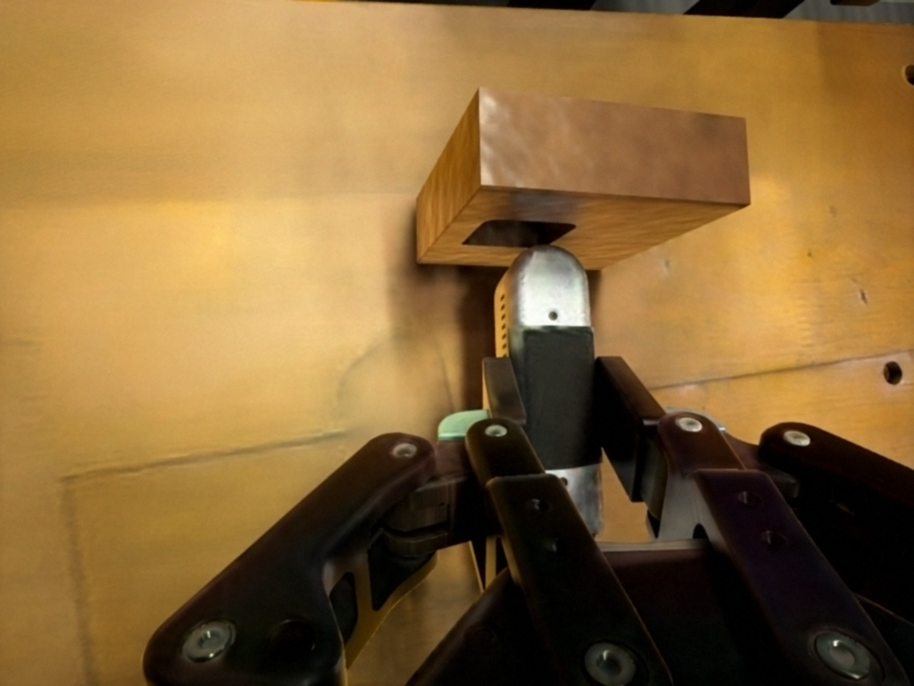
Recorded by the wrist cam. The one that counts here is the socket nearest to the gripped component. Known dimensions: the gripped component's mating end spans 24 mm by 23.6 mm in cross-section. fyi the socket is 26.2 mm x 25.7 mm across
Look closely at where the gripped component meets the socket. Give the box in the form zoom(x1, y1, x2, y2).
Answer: zoom(430, 200, 790, 560)
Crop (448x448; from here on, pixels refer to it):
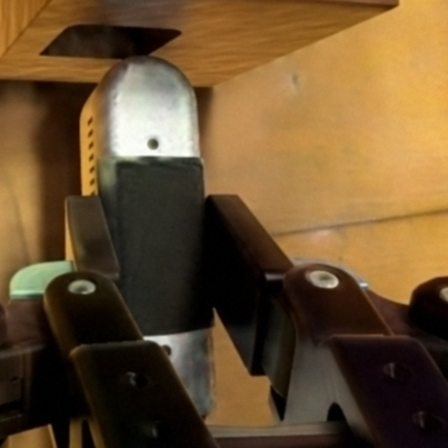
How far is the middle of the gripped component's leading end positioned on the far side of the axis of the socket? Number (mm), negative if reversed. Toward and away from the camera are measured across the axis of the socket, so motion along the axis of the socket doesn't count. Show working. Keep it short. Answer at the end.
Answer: Leading end at [133, 68], socket at [108, 43]
Gap along the axis ≈ 2.1 mm
Pushed straight in, it lands at [133, 59]
Its miss has a component of 17.6 px further from the camera
Scale that way ≈ 1.09 px/mm
Offset = 17.6 / 1.09 = 16.1 mm
So: +16.1
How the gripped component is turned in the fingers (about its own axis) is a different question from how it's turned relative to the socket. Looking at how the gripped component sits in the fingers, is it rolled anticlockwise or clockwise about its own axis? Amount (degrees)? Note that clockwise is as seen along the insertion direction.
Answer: Clockwise, 5 deg
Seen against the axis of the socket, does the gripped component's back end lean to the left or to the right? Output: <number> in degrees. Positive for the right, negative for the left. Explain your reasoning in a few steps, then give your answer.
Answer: Leading end at [133, 68]
50 mm back along its center line: [145, 277]
If it were straight, that would be at [140, 277]
The difference has a component of 4.4 px to the right
At about 4.36 px/mm, that's 4.4 / 4.36 = 1.0 mm
Its back end leans asin(1.0 / 50) = 1° that way, so its leading end points to the left
So: +1
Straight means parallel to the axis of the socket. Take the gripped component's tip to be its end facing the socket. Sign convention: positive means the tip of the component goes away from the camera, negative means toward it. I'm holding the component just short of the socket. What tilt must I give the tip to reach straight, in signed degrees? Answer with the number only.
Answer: -5
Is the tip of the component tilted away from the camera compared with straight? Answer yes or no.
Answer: yes
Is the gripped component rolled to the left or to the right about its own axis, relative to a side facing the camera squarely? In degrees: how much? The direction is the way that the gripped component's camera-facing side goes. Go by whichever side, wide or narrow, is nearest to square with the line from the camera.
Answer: Right, 15 deg
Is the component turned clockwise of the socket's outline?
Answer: No.
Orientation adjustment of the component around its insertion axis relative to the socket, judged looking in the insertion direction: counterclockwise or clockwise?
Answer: clockwise
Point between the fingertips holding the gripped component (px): [150, 234]
